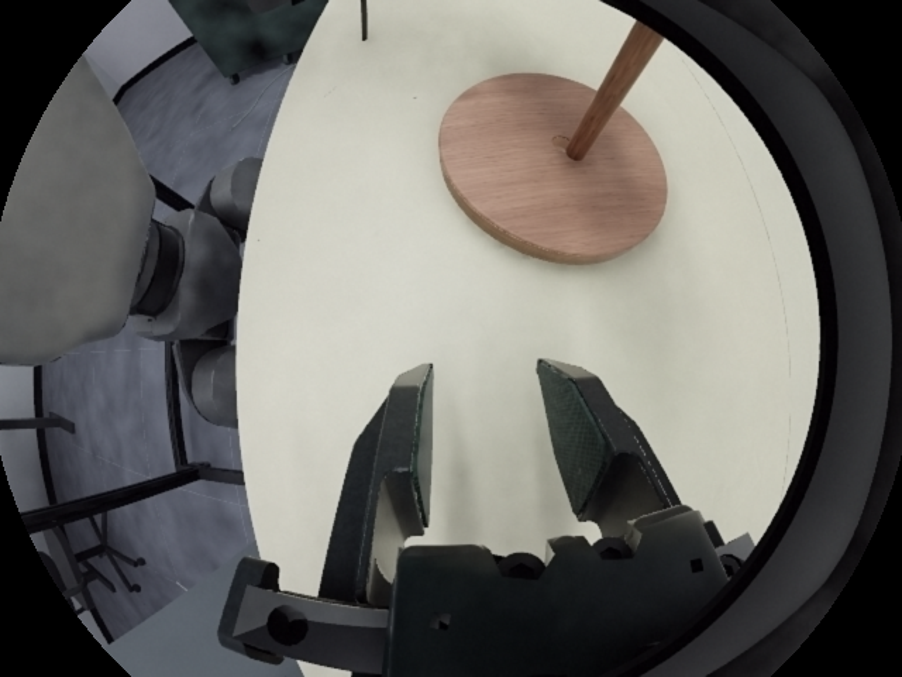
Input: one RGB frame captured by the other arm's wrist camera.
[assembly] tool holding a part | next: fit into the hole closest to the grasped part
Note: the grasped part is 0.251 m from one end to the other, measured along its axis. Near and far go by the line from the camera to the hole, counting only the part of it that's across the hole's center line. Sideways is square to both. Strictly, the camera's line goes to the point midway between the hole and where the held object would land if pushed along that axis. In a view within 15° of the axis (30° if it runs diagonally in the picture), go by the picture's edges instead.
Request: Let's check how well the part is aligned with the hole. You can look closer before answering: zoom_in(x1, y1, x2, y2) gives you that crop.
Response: zoom_in(480, 110, 630, 260)
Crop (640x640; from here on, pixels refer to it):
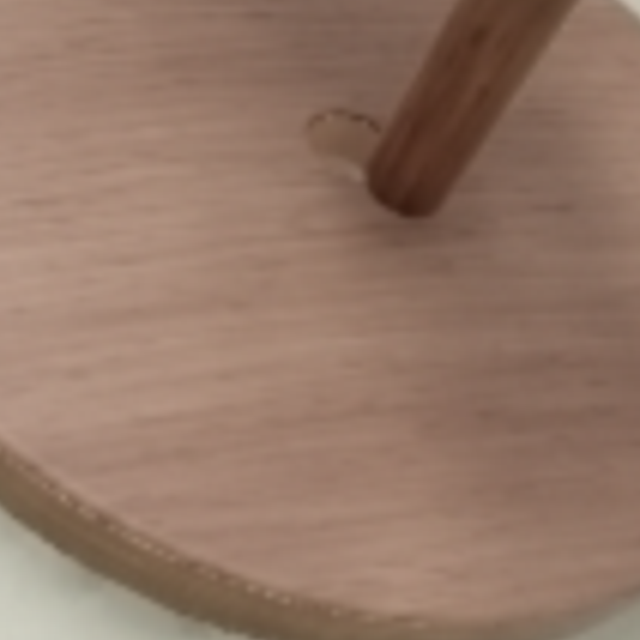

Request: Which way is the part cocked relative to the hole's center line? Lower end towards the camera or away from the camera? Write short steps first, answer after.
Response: If it were straight, the part would be seen about 45° from end-on
It's seen about 41° from end-on
Its tail end leans 45 - 41 = 4° towards the camera, so its lower end points away from the camera
So: Away

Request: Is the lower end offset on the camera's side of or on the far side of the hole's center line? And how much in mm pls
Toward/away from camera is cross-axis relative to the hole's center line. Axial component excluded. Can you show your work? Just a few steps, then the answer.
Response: Lower end at [403, 185], hole at [352, 144]
Gap along the axis ≈ 1.5 mm
Pushed straight in, it lands at [400, 191]
Its miss has a component of 21.6 px towards the camera
Scale that way ≈ 4.85 px/mm
Offset = 21.6 / 4.85 = 4.5 mm
So: 4.5 mm to the camera's side

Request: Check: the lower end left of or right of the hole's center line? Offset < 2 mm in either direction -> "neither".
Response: Right

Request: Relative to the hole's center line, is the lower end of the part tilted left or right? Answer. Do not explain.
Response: Left
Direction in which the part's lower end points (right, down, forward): [0.01, 0.03, 1.00]
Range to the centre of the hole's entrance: 20.4 cm
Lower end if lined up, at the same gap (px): [355, 137]
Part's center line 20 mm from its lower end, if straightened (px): [449, 91]
